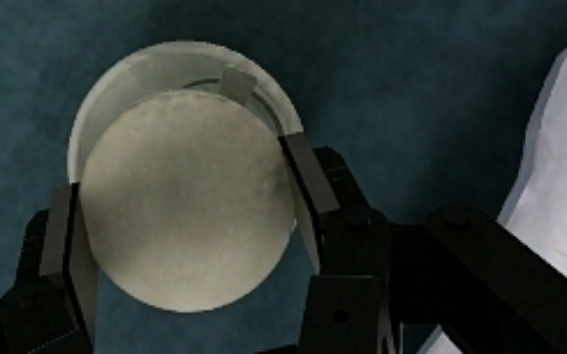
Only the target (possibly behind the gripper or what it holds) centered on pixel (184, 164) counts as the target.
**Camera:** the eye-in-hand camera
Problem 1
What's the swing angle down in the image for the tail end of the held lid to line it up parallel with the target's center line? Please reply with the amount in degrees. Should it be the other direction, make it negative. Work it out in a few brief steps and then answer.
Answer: Leading end at [186, 183]
10 mm back along its center line: [186, 192]
If it were straight, that would be at [180, 190]
The difference has a component of 2.8 px down in the image
At about 3.93 px/mm, that's 2.8 / 3.93 = 0.7 mm
Its tail end leans asin(0.7 / 10) = 4° that way, so its leading end points up in the image
=> -4
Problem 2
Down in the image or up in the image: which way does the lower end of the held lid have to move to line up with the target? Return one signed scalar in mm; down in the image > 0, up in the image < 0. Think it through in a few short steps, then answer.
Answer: Leading end at [186, 183], target at [184, 164]
Gap along the axis ≈ 17.6 mm
Pushed straight in, it lands at [195, 174]
Its miss has a component of 10.4 px down in the image
Scale that way ≈ 3.43 px/mm
Offset = 10.4 / 3.43 = 3.0 mm
=> -3.0
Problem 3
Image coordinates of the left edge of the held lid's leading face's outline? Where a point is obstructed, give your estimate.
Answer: [89, 185]
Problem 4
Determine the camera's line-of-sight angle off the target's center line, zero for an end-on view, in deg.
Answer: 12°
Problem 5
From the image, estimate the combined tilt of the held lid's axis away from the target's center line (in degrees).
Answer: 10°
